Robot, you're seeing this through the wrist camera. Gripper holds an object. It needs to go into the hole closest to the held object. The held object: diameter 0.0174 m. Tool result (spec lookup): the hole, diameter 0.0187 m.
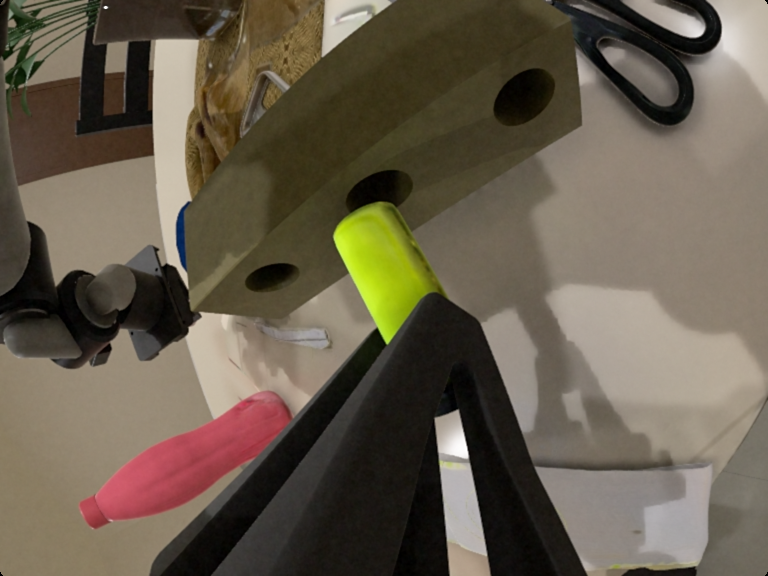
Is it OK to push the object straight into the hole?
No. Tilt the object's tail end 6° left and 10° towards the camera, pivoting on its leading end. Shift the object 6.5 mm right and 2.0 mm away from the camera. Then push it straight in.
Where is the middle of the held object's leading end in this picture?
(363, 220)
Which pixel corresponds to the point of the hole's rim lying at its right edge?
(412, 181)
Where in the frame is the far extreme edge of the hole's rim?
(386, 213)
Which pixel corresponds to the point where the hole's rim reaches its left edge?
(347, 209)
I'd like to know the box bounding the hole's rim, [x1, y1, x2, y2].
[345, 169, 413, 217]
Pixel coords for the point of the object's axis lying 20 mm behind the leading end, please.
(402, 291)
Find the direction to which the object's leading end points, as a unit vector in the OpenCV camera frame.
[-0.46, -0.87, 0.19]
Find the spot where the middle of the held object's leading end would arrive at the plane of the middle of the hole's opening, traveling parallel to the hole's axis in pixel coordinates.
(355, 200)
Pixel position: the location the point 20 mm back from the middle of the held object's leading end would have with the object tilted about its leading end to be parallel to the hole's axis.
(392, 292)
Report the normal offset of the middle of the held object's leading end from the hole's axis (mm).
6.8
